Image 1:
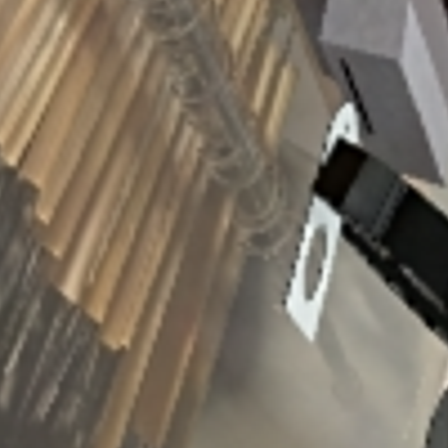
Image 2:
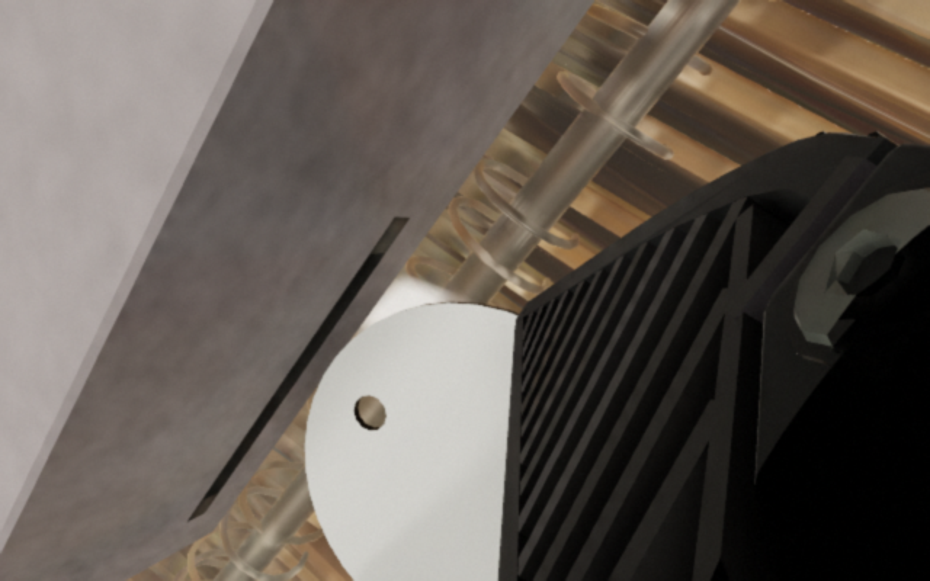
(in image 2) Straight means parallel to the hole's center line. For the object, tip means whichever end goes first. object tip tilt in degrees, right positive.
-10.2

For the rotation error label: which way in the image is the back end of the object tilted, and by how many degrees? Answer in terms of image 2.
Right, 10.2°

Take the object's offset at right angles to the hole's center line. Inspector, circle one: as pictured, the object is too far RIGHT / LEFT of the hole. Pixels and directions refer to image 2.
Right

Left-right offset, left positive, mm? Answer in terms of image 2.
-5.5 mm

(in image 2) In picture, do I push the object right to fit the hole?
No
